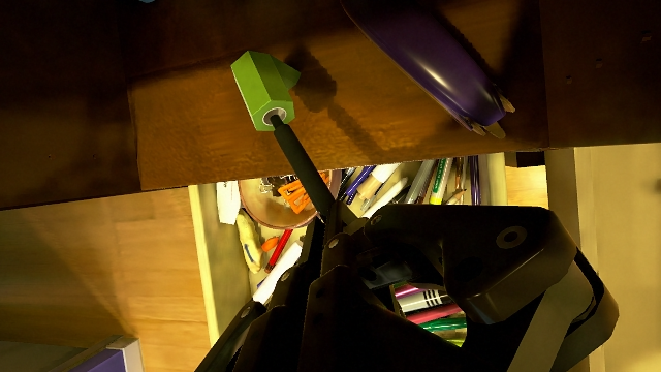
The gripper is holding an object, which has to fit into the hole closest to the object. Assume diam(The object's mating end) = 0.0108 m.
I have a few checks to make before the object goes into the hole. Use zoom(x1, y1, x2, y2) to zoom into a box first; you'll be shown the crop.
zoom(220, 80, 330, 190)
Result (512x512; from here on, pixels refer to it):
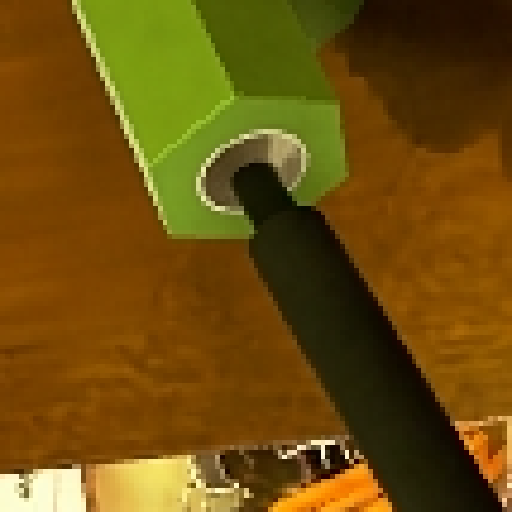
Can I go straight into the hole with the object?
Not yet. Swing the object's tail end 5° left, pivoting on its leading end. Then push it straight in.
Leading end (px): (251,177)
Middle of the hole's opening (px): (253,172)
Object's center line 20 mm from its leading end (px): (322,296)
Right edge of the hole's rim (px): (301,151)
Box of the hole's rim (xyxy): [202, 134, 303, 208]
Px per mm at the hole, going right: 8.1
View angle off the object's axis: 52°
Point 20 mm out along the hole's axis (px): (310,297)
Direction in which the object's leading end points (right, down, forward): [-0.48, -0.78, 0.39]
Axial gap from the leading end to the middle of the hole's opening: 0.5 mm
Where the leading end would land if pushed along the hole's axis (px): (250,173)
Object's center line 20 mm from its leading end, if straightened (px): (309,302)
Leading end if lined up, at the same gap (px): (254,175)
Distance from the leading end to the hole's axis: 0.4 mm
